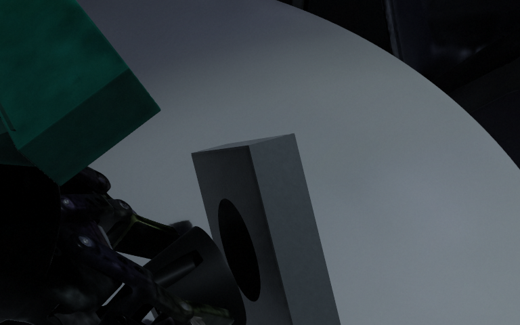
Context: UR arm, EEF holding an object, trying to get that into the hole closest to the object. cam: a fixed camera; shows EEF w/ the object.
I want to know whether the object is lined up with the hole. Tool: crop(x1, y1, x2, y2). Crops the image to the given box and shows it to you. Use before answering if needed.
crop(150, 100, 360, 310)
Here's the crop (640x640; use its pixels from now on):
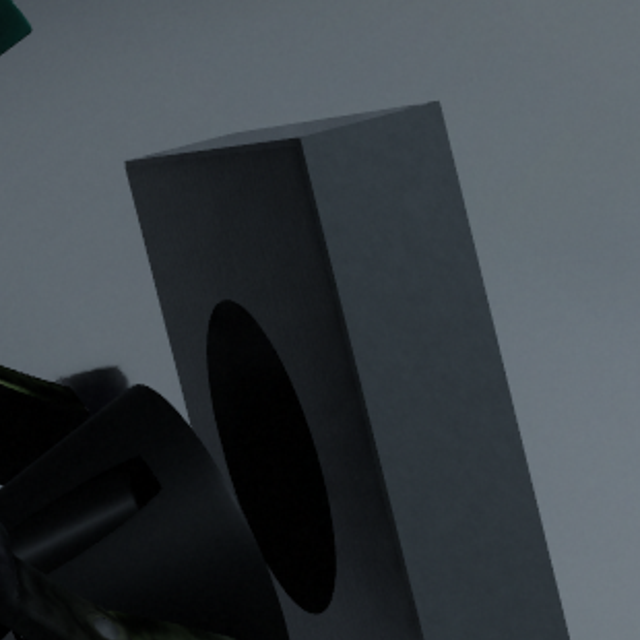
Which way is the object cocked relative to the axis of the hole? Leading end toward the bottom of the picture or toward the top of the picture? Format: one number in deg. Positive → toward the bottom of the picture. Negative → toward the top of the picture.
-8
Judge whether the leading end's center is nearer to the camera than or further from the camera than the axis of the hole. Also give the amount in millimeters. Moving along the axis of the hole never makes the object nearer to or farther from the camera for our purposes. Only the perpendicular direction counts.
nearer, 22 mm
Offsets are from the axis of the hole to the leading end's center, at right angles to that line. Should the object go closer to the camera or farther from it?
Farther
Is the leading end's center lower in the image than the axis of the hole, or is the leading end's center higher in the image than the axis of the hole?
lower
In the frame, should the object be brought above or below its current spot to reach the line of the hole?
Above
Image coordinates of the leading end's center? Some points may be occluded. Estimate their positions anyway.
(205, 540)
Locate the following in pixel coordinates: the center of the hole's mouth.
(267, 456)
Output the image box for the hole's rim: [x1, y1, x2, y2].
[206, 299, 335, 613]
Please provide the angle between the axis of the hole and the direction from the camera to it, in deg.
74 degrees
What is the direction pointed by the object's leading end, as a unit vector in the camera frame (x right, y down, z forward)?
[0.85, -0.38, 0.37]
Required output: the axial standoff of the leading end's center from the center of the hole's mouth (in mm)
23 mm
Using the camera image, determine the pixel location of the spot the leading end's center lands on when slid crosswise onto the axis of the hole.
(161, 490)
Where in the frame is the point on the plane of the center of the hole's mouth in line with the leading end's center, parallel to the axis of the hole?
(316, 503)
